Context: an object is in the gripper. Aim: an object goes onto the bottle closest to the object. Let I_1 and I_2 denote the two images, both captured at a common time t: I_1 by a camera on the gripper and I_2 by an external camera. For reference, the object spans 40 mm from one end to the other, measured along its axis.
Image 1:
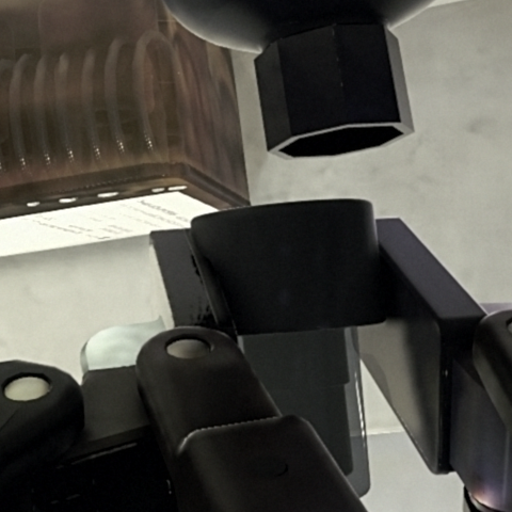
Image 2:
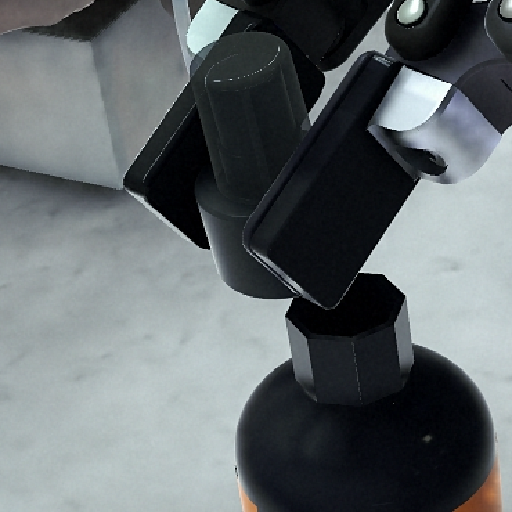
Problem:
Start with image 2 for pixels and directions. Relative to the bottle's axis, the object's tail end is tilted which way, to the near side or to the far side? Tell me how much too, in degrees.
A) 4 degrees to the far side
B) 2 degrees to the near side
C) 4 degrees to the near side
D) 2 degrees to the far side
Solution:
B
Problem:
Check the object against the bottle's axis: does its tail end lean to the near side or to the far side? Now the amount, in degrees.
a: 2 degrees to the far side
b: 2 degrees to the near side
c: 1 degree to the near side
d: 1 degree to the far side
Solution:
b
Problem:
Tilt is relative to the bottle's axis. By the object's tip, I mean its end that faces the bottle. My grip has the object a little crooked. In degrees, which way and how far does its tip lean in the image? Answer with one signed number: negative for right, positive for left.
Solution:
-5°
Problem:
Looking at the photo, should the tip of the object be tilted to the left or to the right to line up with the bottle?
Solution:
To the left.
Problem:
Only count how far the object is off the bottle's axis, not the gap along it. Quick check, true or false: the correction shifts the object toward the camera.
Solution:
True
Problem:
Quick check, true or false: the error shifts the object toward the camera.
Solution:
False
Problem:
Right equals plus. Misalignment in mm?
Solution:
-8 mm
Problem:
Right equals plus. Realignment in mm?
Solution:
8 mm
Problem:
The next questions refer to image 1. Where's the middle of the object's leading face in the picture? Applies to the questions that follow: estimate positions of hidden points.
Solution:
[279, 209]
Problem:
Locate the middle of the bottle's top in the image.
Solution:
[339, 142]
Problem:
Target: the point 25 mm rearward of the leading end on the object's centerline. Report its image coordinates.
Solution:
[298, 386]
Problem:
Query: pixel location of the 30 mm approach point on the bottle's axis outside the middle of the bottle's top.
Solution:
[374, 352]
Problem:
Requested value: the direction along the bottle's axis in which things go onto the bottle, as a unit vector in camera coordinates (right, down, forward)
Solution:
[-0.11, -0.97, 0.21]
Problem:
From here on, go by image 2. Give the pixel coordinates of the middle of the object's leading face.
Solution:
[290, 253]
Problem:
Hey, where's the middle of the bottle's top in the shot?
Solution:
[345, 305]
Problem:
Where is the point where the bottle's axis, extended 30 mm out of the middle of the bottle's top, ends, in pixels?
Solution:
[323, 157]
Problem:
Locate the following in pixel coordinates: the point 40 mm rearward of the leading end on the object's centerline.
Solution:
[238, 57]
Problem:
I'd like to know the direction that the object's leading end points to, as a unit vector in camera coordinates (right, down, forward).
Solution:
[0.21, 0.78, 0.58]
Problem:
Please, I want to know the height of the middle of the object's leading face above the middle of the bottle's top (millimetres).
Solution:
8 mm
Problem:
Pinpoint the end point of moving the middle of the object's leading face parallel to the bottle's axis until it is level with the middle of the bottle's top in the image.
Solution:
[297, 292]
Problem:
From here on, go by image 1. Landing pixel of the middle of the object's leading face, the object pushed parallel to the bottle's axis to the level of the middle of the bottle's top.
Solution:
[271, 153]
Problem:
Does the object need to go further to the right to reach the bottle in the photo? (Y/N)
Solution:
Y
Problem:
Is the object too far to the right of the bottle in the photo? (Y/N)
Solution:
N
